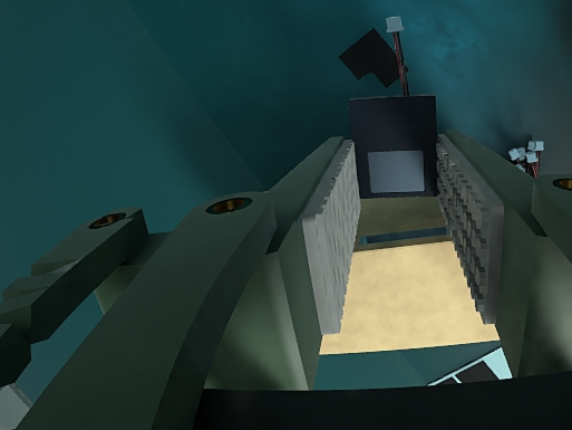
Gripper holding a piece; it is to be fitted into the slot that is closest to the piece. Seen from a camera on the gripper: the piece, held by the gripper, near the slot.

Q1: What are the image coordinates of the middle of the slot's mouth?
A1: [404, 235]

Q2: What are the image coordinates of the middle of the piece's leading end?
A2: [398, 195]

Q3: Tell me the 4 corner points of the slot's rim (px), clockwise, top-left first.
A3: [365, 236], [445, 226], [446, 234], [363, 244]

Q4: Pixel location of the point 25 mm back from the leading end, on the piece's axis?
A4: [393, 114]

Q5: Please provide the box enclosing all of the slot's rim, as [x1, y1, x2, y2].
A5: [363, 226, 446, 244]

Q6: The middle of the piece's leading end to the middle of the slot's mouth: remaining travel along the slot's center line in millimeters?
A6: 12.5 mm

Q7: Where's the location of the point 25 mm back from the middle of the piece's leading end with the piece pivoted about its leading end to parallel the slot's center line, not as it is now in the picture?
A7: [384, 115]

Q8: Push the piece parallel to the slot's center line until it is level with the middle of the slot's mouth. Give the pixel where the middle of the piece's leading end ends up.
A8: [404, 231]

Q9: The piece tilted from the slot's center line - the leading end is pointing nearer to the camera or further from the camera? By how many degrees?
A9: 4° further

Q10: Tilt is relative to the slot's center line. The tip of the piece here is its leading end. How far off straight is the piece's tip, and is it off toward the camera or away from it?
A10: 4°, away from the camera

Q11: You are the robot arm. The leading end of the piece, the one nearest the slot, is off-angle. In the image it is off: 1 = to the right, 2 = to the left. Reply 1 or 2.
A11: 2

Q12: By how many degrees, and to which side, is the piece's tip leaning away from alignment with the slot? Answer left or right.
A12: 6 degrees, left

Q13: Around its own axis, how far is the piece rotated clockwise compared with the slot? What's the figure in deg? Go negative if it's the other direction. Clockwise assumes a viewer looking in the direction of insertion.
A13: 0

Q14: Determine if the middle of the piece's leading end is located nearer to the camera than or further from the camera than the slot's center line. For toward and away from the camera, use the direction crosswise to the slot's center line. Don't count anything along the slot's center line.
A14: further

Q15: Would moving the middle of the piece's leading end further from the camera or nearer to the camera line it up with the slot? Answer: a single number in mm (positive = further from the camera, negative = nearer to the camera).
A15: -2.9

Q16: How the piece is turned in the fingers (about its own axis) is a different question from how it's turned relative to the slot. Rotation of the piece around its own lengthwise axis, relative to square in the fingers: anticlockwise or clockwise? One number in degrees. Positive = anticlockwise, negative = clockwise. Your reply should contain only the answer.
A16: -5
